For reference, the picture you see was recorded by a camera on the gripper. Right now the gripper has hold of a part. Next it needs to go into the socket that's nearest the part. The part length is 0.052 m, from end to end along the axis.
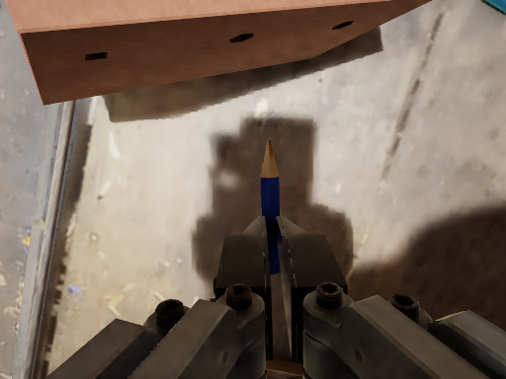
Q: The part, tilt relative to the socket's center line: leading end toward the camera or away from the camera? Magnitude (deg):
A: Toward, 1 deg

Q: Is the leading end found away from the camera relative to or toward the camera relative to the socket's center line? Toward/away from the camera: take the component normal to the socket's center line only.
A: Away

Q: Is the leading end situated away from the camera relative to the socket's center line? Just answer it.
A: Yes

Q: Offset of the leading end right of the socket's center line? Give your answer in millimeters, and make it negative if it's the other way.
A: 0.5

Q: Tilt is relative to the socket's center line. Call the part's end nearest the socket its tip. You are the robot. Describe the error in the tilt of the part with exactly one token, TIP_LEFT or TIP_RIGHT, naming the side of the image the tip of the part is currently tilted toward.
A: TIP_RIGHT

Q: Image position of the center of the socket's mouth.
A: [241, 38]

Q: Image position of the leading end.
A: [268, 140]

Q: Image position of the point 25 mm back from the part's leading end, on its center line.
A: [270, 205]

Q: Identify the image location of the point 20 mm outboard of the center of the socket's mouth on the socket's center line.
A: [257, 99]

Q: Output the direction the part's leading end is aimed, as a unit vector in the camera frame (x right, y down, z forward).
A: [-0.03, -0.98, -0.21]

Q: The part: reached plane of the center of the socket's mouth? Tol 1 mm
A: No

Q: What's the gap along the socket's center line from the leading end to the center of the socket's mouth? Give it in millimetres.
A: 34.5 mm

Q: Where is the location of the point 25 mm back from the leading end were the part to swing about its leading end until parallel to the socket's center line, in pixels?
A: [284, 203]

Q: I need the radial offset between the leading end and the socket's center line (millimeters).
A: 9.7 mm
